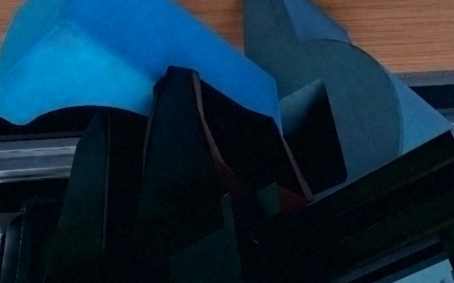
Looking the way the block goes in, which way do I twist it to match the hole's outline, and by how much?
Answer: Clockwise, 4.6°
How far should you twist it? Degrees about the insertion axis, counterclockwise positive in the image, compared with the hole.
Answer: -4.6
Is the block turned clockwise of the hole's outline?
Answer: No.
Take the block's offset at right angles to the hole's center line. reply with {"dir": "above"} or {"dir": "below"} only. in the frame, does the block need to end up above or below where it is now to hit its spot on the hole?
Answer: {"dir": "above"}
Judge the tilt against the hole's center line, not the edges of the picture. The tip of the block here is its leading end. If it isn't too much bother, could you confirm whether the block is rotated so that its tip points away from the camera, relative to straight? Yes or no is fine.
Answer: No
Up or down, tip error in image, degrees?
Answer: Down 7.5°
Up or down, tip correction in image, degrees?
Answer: Up 7.5°
